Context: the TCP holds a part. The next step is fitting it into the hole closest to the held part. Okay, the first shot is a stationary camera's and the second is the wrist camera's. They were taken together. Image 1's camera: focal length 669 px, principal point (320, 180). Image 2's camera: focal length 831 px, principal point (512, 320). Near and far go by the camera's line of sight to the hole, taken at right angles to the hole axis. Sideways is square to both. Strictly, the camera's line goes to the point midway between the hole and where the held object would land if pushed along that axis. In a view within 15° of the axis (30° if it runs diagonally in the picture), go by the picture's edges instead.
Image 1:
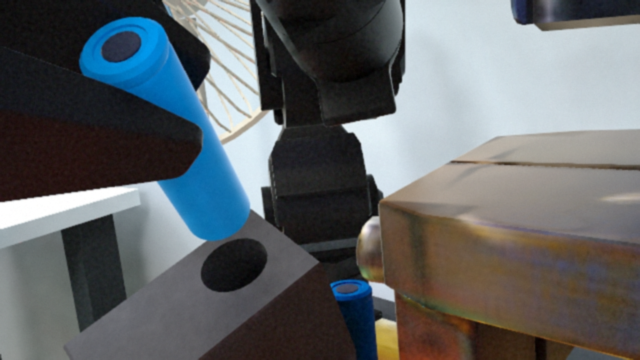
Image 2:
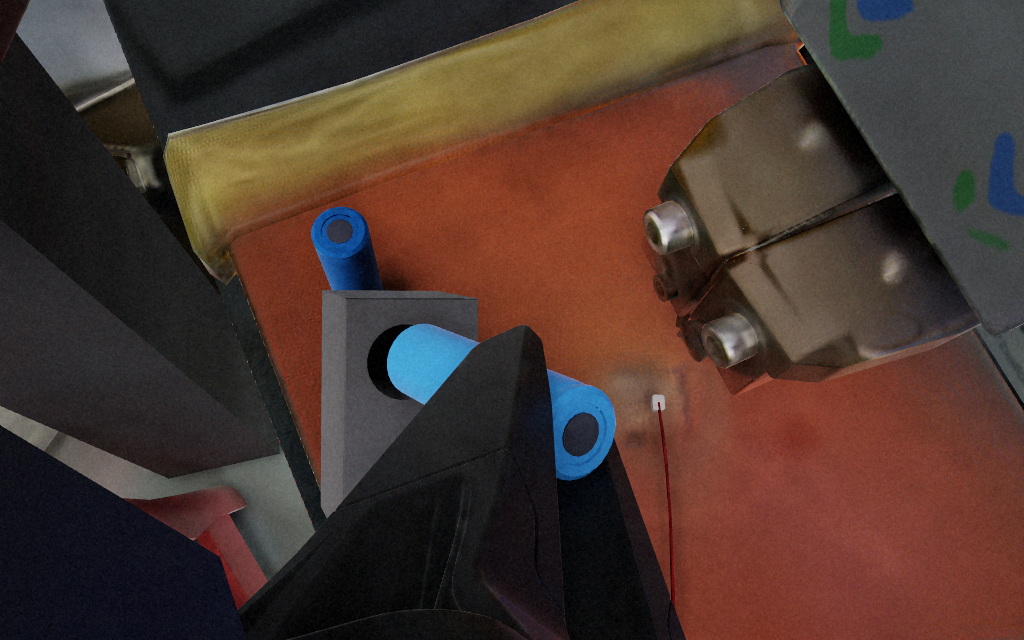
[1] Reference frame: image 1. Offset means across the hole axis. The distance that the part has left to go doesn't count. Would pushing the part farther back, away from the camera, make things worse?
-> Yes
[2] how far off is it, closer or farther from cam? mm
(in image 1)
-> farther, 1.3 mm
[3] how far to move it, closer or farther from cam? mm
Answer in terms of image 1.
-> closer, 1.3 mm
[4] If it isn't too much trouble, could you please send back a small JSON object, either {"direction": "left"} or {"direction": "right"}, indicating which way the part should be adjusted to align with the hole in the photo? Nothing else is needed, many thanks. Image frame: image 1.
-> {"direction": "left"}
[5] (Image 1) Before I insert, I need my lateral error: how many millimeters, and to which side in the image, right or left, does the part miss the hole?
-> 2.2 mm, right
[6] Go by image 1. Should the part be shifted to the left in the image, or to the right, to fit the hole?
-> It should be shifted to the left.
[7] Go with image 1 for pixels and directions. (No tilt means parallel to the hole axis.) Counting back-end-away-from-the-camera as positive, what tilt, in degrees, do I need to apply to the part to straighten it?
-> 15 degrees
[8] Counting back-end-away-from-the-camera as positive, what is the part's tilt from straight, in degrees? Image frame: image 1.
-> -15 degrees
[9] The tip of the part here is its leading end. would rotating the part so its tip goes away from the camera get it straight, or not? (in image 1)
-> no
